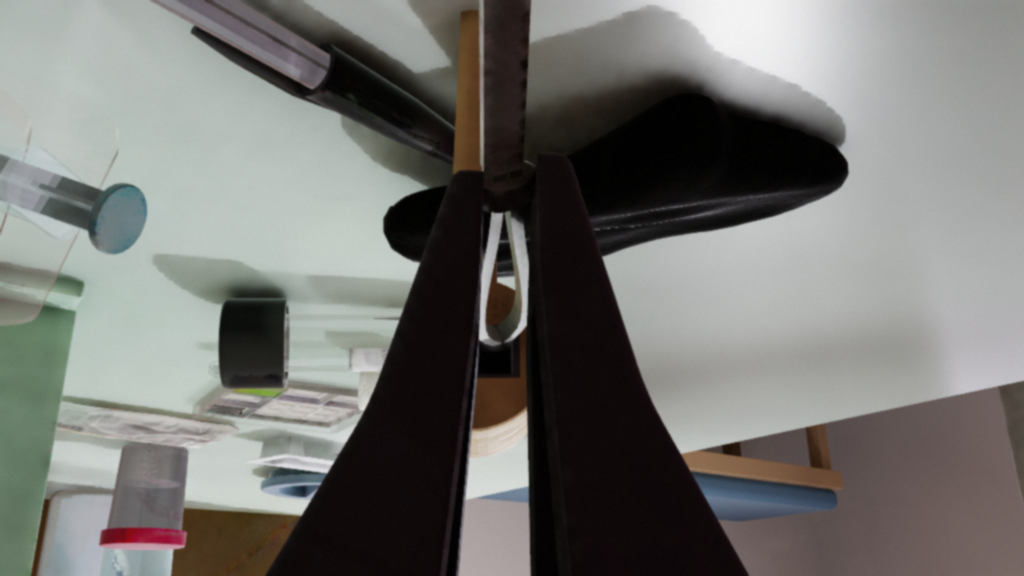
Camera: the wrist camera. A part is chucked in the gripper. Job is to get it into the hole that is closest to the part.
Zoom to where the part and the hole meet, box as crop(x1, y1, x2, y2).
crop(410, 240, 620, 450)
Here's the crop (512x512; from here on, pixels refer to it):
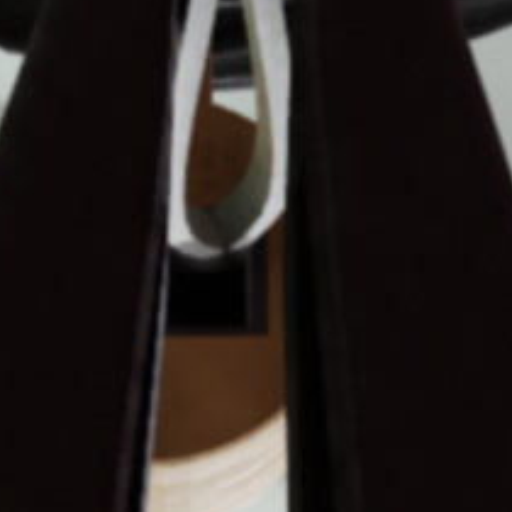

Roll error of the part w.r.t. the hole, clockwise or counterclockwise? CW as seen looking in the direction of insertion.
Counterclockwise

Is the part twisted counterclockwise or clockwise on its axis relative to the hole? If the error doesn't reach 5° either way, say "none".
Counterclockwise

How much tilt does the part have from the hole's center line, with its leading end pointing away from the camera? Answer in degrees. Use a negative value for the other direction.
-7

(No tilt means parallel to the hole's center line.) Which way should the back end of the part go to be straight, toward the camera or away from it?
Toward the camera, by 7°.

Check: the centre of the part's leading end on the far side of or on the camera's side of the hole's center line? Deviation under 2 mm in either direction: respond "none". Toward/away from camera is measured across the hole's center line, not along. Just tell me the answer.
none

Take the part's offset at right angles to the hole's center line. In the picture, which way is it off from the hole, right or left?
right

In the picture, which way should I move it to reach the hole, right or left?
left

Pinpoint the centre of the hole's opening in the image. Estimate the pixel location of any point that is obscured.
(150, 271)

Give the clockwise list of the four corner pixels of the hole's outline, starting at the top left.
(52, 218), (249, 217), (250, 326), (49, 327)

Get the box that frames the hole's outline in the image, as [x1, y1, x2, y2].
[49, 217, 250, 327]

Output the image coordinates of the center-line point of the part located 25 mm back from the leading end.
(223, 27)

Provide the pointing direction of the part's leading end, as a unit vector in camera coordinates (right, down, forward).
[-0.02, 0.48, 0.88]

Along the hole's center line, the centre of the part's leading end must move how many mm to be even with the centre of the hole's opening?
7.5 mm

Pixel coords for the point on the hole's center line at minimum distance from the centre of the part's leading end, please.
(147, 236)

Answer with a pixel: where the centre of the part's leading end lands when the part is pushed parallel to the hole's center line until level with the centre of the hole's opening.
(217, 267)

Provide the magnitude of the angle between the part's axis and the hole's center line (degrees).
7°
